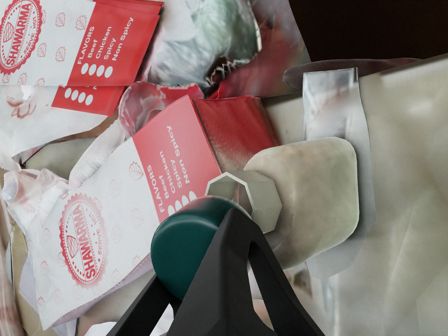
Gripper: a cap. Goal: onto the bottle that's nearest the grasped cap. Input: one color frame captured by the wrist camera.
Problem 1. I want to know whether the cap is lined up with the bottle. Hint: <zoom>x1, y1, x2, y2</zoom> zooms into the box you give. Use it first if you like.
<zoom>110, 136, 310, 336</zoom>
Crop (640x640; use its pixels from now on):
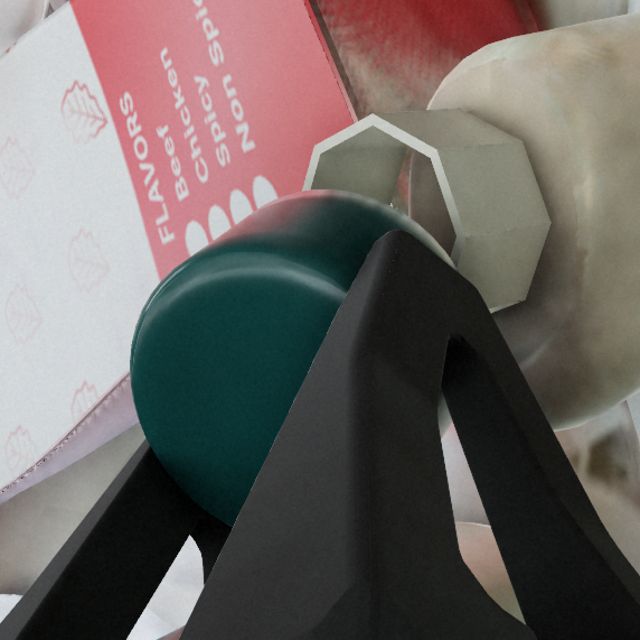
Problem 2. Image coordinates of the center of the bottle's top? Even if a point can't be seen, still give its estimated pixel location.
[374, 229]
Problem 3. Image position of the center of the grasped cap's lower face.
[339, 328]
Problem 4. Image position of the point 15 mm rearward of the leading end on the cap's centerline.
[292, 376]
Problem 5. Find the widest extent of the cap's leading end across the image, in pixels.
290
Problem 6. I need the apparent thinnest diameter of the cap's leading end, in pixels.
249
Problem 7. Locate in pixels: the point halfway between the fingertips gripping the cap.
[320, 345]
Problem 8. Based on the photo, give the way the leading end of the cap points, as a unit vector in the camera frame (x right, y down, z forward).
[0.34, -0.22, 0.91]
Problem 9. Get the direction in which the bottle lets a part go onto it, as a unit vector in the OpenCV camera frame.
[0.67, -0.03, 0.74]
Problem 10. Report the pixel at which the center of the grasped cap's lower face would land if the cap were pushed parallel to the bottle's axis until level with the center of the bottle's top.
[398, 315]
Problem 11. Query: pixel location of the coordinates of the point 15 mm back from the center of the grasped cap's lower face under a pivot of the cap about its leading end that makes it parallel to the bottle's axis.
[249, 347]
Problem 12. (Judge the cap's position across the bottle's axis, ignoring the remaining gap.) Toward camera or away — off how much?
1 mm toward the camera.
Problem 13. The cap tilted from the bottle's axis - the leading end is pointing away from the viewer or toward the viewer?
away
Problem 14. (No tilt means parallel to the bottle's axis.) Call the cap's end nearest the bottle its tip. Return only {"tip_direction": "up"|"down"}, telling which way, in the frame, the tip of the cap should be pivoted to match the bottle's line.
{"tip_direction": "down"}
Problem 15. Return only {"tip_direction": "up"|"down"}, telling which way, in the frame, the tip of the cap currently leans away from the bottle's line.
{"tip_direction": "up"}
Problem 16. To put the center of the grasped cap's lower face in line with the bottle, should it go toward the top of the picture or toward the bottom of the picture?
up
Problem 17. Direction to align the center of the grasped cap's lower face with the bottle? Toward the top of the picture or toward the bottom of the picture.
up
